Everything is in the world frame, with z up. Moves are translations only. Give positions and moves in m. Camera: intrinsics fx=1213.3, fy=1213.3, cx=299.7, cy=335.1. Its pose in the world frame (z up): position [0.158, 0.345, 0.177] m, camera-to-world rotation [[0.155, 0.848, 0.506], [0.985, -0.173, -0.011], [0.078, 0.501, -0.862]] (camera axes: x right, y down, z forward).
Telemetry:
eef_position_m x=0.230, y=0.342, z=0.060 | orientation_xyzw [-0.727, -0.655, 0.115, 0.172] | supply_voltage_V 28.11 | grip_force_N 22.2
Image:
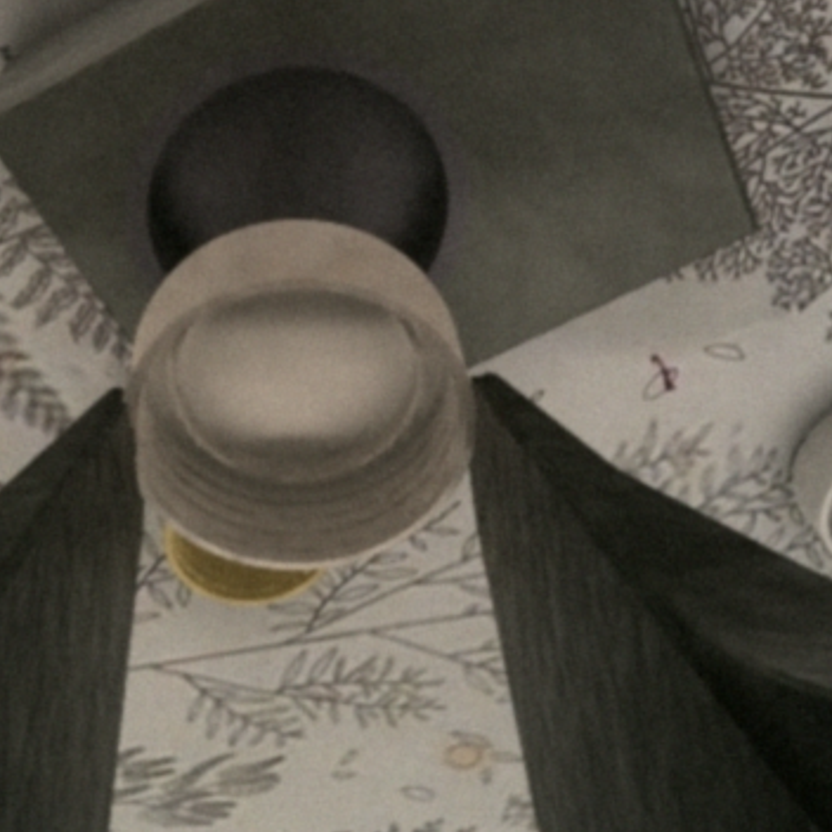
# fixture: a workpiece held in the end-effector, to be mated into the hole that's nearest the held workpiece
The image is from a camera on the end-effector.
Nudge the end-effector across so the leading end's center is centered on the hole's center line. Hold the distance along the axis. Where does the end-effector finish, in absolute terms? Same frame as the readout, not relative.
x=0.220, y=0.346, z=0.060
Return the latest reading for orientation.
[-0.727, -0.655, 0.115, 0.172]
